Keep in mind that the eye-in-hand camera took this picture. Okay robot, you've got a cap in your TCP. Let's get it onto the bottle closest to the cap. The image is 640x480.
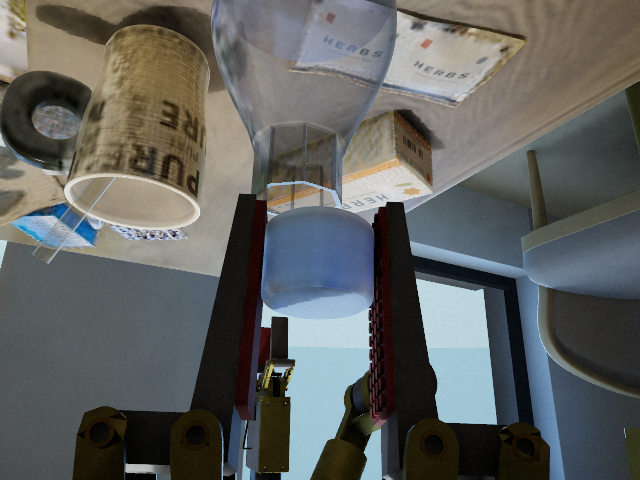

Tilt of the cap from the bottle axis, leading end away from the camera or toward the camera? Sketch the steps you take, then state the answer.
If it were straight, the cap would be seen about 68° from end-on
It's seen about 62° from end-on
Its tail end leans 68 - 62 = 6° toward the camera, so its leading end points away from the camera
So: away

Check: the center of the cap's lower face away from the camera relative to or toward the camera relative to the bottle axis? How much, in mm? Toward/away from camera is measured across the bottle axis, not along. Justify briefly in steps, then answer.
Leading end at [319, 231], bottle at [296, 202]
Gap along the axis ≈ 7.4 mm
Pushed straight on, it lands at [319, 208]
Its miss has a component of 6.0 px away from the camera
Scale that way ≈ 1.45 px/mm
Offset = 6.0 / 1.45 = 4.1 mm
So: away, 4.1 mm

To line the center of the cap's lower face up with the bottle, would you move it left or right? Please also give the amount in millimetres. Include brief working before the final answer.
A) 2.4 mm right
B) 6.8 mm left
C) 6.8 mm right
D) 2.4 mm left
Leading end at [319, 231], bottle at [296, 202]
Gap along the axis ≈ 7.4 mm
Pushed straight on, it lands at [319, 208]
Its miss has a component of 23.2 px right
Scale that way ≈ 3.39 px/mm
Offset = 23.2 / 3.39 = 6.8 mm
So: B

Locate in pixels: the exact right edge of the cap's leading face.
[373, 233]

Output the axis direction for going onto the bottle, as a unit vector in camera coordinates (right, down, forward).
[0.02, -0.93, 0.36]

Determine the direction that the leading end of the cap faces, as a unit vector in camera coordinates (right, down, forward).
[0.03, -0.89, 0.45]

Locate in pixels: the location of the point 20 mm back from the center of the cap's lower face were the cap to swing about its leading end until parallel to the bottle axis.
[317, 298]
